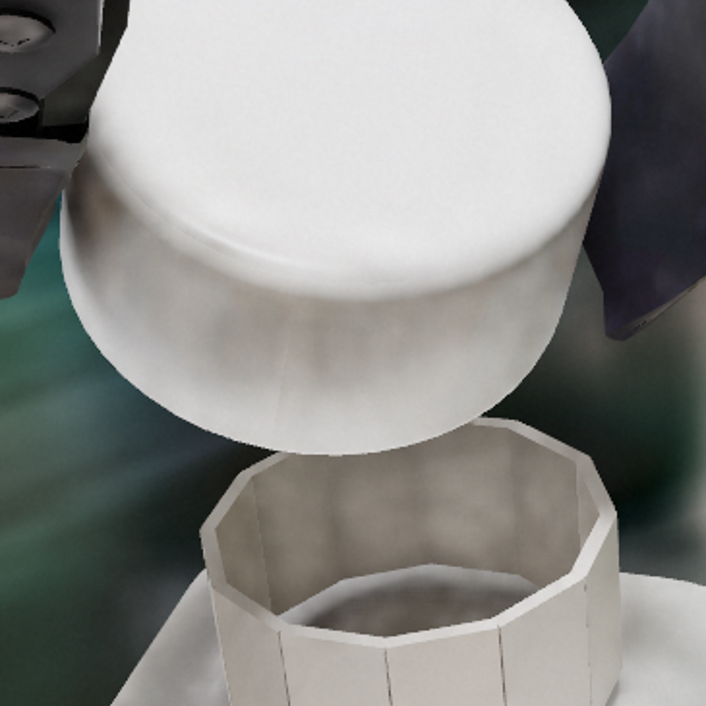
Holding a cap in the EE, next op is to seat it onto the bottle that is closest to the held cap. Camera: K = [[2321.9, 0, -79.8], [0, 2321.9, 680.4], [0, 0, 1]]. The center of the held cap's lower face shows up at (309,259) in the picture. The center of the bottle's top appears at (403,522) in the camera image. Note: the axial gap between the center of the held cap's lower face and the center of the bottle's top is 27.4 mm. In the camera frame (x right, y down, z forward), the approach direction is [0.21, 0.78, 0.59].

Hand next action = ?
Tilt the cap's back end 13.3° left and 21.5° farther from the camera, pivoting on its leading end. Move the cap 5.4 mm right. Then push it straight on.
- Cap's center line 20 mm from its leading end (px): (347,84)
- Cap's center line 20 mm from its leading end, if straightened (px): (281,34)
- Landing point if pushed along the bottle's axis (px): (342,527)
